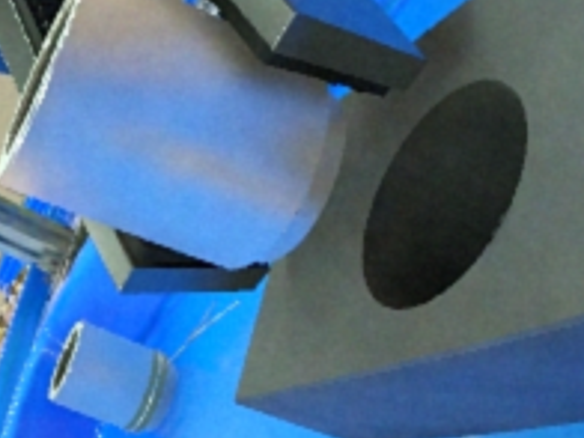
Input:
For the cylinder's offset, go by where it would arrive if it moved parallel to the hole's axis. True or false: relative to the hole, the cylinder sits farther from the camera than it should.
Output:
True
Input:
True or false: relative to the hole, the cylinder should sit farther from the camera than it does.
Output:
False
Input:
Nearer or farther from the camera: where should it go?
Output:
nearer
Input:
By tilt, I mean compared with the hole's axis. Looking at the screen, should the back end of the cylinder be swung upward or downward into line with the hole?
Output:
upward
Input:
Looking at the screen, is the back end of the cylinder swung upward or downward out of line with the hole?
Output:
downward
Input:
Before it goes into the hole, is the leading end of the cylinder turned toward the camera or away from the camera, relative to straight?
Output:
away
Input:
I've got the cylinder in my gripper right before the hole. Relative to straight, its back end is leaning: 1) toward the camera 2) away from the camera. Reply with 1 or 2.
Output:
1
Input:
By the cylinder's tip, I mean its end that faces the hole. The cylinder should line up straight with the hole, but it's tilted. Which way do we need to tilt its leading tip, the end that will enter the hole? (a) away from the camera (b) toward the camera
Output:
b
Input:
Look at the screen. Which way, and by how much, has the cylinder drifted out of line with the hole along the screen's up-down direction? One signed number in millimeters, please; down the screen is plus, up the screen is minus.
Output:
+6 mm
